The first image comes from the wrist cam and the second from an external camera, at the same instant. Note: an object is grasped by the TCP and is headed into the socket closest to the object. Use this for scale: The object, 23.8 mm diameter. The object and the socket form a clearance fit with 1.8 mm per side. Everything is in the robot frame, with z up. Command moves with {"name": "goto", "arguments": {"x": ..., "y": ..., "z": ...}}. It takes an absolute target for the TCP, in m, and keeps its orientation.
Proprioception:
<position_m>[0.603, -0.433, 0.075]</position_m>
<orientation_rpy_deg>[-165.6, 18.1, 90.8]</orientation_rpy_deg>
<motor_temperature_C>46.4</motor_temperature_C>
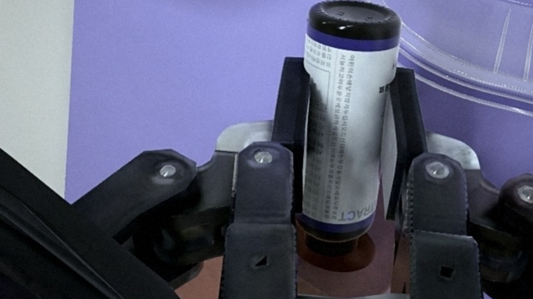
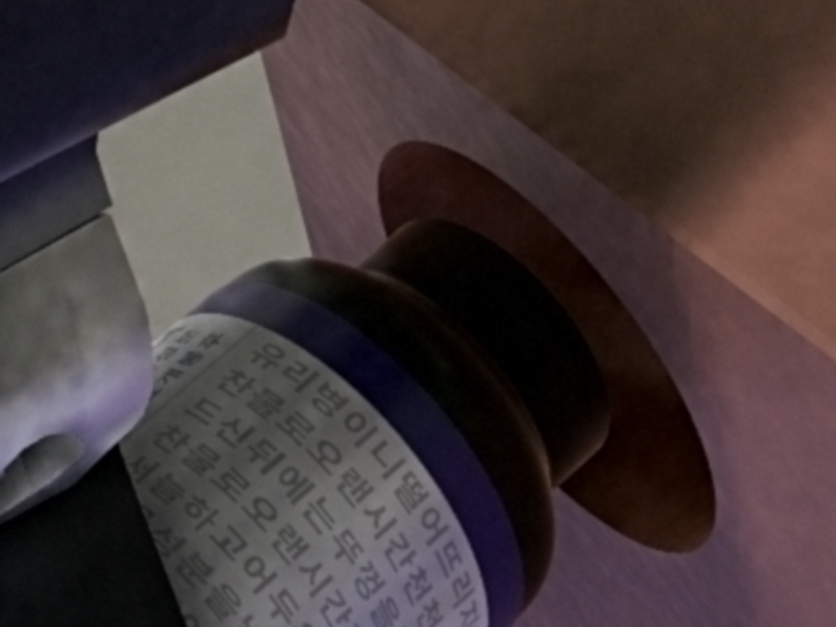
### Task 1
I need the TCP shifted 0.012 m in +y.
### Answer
{"name": "goto", "arguments": {"x": 0.603, "y": -0.421, "z": 0.075}}
